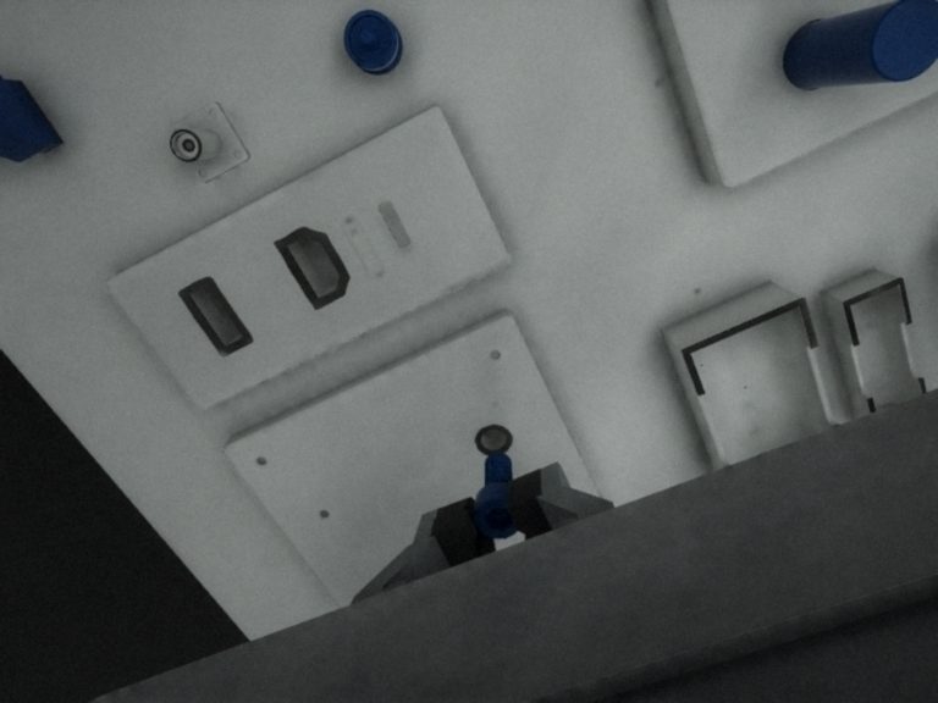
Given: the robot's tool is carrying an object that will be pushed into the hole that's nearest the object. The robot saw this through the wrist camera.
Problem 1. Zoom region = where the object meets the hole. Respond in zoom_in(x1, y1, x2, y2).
zoom_in(410, 350, 600, 540)
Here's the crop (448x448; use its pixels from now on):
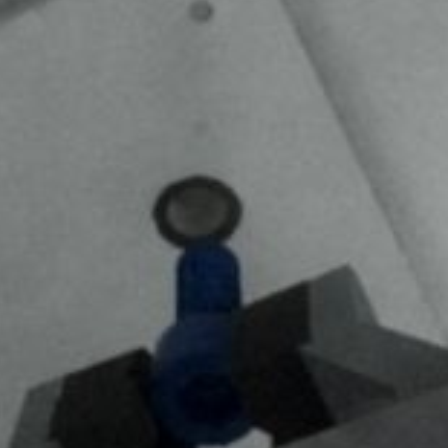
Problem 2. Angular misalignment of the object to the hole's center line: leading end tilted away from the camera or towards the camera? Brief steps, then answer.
Leading end at x=207, y=267
20 mm back along its center line: x=208, y=355
If it were straight, that would be at x=219, y=360
The difference has a component of 5.8 px towards the camera
At about 7.09 px/mm, that's 5.8 / 7.09 = 0.8 mm
Its back end leans asin(0.8 / 20) = 2° that way, so its leading end points away from the camera
Answer: Away
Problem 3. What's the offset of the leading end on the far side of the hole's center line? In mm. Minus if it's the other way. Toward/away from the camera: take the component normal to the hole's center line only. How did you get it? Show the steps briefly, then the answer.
Leading end at x=207, y=267, hole at x=197, y=214
Gap along the axis ≈ 22.1 mm
Pushed straight in, it lands at x=197, y=184
Its miss has a component of 28.9 px towards the camera
Scale that way ≈ 5.97 px/mm
Offset = 28.9 / 5.97 = 4.8 mm
Answer: -4.8
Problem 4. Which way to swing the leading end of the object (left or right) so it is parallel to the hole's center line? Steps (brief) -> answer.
Leading end at x=207, y=267
20 mm back along its center line: x=208, y=355
If it were straight, that would be at x=219, y=360
The difference has a component of 10.6 px left
At about 8.52 px/mm, that's 10.6 / 8.52 = 1.2 mm
Its back end leans asin(1.2 / 20) = 3° that way, so its leading end points right
Answer: Left
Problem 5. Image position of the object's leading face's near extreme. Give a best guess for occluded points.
x=204, y=239
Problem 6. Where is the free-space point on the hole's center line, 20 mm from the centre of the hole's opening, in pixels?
x=206, y=290
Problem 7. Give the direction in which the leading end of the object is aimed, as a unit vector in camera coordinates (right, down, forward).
[0.05, -0.34, 0.94]
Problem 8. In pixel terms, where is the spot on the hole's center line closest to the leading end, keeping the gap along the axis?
x=207, y=299
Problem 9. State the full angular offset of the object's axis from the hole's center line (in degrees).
4
